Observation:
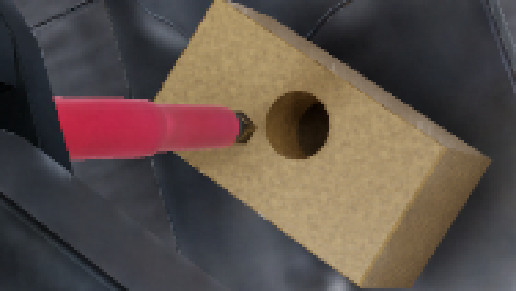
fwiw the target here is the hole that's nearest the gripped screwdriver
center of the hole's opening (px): (297, 125)
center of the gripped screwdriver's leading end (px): (254, 127)
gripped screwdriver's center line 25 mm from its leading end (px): (199, 128)
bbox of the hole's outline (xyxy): [265, 90, 329, 160]
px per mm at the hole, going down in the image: 5.5
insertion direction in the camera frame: [0.44, 0.17, 0.88]
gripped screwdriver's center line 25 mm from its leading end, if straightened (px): (199, 114)
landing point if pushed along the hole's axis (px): (255, 127)
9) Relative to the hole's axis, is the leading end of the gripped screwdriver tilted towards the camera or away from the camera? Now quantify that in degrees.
1° away
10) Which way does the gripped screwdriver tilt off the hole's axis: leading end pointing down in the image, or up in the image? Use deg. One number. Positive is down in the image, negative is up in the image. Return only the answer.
-5
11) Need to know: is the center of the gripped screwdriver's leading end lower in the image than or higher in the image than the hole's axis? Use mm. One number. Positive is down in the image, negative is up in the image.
+2.2
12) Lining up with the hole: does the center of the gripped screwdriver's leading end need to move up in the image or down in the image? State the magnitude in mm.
2.2 mm up
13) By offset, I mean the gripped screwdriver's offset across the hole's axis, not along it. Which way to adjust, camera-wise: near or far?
Near.
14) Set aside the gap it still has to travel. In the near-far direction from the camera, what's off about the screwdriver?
It's too far from the camera.
